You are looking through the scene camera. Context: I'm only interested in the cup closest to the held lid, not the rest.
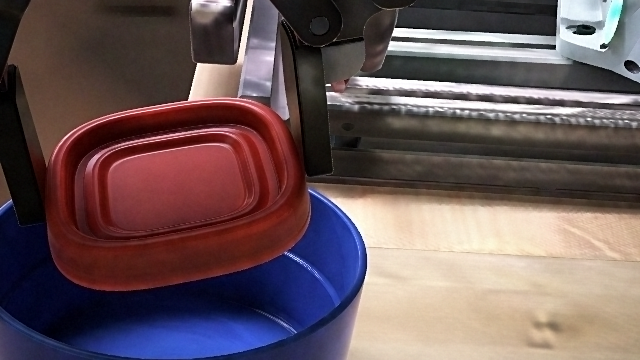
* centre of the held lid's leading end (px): (173, 199)
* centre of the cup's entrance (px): (173, 244)
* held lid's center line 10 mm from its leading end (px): (167, 168)
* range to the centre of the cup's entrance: 30.7 cm
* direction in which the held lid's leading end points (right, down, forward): [0.07, 0.81, 0.58]
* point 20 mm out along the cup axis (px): (174, 180)

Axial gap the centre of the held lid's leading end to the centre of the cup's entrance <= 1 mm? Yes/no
no
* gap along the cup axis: 15 mm
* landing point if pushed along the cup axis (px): (173, 246)

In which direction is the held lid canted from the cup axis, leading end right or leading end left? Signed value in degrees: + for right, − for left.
8

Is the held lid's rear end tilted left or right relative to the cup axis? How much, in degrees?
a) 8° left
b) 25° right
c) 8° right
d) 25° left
a

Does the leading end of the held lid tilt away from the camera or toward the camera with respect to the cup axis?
away

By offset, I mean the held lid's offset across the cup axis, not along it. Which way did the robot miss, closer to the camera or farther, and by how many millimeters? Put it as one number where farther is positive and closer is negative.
-1 mm
